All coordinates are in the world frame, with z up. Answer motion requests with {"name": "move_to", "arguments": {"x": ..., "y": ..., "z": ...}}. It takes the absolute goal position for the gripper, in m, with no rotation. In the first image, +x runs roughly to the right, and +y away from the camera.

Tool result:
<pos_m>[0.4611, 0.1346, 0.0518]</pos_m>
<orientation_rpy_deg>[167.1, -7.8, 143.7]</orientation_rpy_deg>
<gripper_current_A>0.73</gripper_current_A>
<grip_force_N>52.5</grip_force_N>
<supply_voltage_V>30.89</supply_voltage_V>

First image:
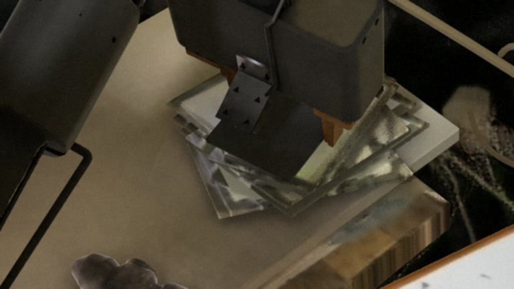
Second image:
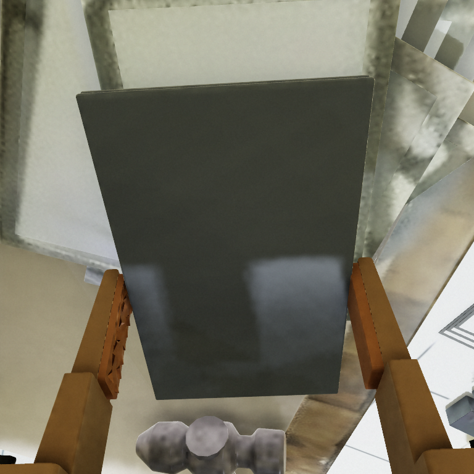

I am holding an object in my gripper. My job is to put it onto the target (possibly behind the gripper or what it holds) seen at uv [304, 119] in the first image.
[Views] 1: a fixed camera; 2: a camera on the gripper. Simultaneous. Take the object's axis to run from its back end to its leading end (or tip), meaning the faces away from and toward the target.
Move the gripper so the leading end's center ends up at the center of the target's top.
{"name": "move_to", "arguments": {"x": 0.4701, "y": 0.1471, "z": 0.0269}}
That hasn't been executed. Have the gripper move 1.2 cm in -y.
{"name": "move_to", "arguments": {"x": 0.4611, "y": 0.1226, "z": 0.0518}}
